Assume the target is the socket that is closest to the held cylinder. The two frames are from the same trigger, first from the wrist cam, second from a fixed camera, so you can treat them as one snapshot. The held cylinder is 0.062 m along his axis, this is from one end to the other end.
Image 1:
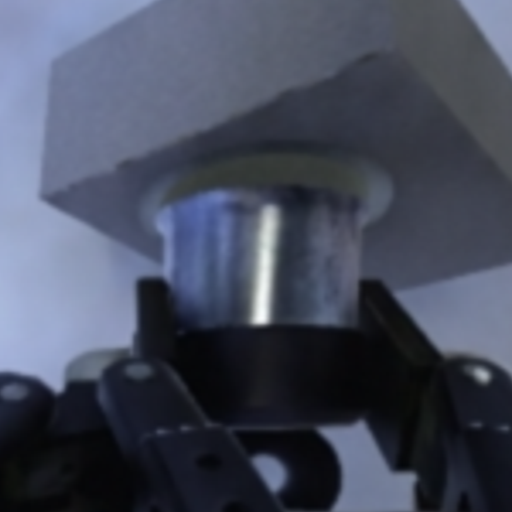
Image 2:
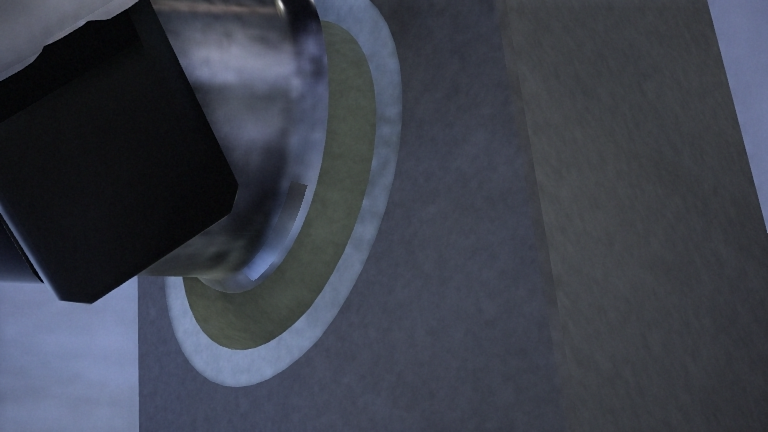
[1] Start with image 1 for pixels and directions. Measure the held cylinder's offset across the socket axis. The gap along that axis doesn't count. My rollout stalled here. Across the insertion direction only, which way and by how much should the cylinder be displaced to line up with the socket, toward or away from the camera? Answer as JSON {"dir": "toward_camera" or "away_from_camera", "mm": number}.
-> {"dir": "away_from_camera", "mm": 6.1}
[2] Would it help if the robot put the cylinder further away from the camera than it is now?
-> Yes
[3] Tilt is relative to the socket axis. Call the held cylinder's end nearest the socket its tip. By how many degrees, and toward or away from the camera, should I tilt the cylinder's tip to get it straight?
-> 11.3 degrees, away from the camera.
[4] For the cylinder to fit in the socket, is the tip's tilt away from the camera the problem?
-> No
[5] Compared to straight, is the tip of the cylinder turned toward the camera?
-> Yes
